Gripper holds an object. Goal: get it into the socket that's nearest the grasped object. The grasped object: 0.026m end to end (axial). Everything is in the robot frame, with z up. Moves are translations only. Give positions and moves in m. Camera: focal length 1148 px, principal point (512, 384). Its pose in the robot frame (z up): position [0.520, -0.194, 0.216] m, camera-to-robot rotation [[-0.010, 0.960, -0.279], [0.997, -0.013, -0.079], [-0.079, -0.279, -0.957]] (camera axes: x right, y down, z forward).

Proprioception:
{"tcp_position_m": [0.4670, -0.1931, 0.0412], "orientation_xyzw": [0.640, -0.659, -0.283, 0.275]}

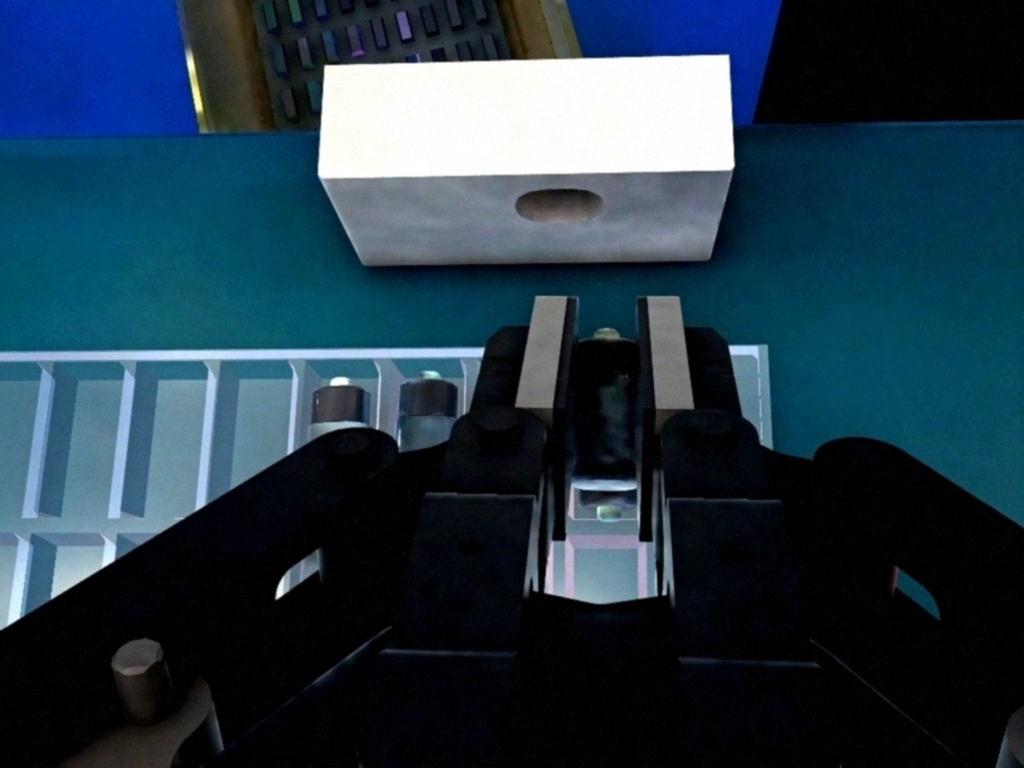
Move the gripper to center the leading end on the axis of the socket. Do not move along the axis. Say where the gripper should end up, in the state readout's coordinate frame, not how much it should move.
[0.4670, -0.2011, 0.0371]
